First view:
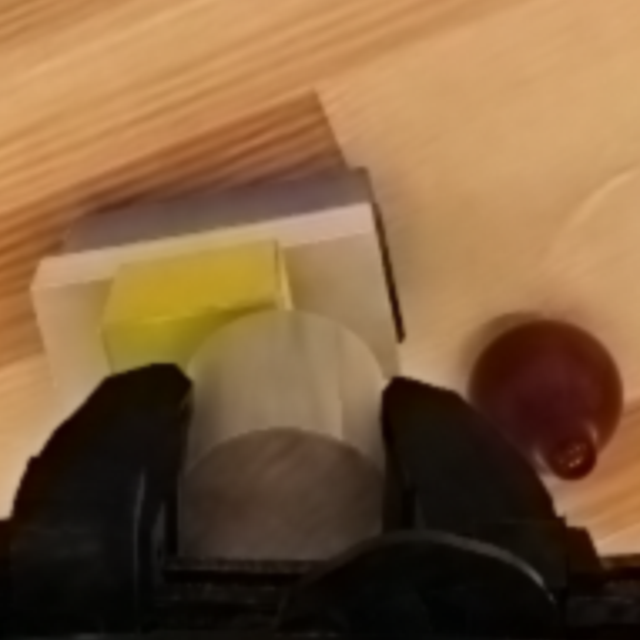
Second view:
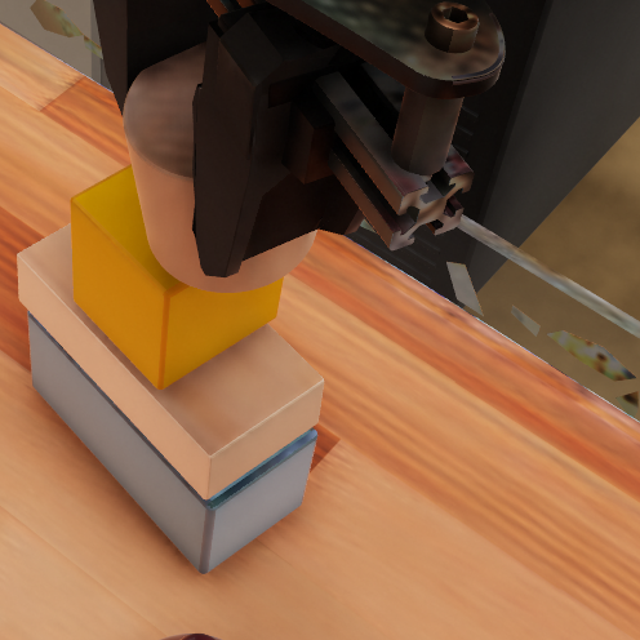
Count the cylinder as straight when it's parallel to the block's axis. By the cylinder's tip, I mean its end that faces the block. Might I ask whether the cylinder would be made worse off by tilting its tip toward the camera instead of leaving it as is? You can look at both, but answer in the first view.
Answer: Yes

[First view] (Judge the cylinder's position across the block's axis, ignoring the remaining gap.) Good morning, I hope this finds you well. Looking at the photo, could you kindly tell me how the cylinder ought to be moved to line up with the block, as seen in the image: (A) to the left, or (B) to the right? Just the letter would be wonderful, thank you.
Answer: A

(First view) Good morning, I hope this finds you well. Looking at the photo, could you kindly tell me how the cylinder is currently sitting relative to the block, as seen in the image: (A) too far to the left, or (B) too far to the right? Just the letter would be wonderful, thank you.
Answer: B

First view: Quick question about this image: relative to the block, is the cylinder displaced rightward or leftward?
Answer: It's displaced rightward.

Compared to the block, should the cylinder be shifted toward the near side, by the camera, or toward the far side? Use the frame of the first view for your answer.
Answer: Toward the far side, 4.0 mm.
